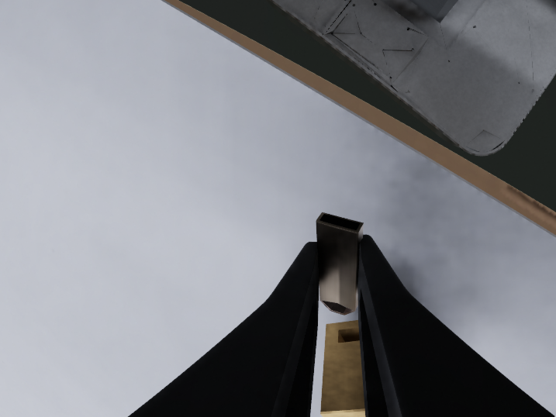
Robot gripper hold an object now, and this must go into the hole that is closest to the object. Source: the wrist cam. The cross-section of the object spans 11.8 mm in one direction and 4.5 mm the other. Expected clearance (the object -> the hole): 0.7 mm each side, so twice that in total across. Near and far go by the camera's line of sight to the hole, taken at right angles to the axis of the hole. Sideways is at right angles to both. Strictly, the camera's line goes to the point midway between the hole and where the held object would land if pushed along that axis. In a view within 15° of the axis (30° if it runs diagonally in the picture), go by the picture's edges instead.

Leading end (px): (339, 308)
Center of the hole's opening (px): (355, 334)
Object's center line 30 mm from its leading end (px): (339, 242)
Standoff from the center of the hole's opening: 22.1 mm
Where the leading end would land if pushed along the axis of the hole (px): (356, 342)
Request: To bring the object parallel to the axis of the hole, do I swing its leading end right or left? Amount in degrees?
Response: Right, 15°
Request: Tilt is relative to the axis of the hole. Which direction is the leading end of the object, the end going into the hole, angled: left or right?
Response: left
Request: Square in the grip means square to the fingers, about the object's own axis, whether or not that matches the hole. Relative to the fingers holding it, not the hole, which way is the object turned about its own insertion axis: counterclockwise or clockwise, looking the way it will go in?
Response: Clockwise
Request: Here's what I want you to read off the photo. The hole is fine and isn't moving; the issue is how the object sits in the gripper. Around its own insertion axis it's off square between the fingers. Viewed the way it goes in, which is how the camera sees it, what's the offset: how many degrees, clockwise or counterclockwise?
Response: 22 degrees clockwise
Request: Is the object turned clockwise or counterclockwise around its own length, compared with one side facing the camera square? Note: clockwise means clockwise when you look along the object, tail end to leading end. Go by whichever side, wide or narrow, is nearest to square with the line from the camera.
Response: Clockwise
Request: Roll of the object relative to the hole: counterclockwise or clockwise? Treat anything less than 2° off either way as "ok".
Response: Clockwise
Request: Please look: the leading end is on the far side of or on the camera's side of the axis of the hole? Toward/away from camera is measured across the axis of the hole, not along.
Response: Camera's side
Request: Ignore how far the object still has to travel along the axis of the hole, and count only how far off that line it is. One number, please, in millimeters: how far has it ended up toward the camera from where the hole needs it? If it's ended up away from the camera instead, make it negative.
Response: +3.4 mm
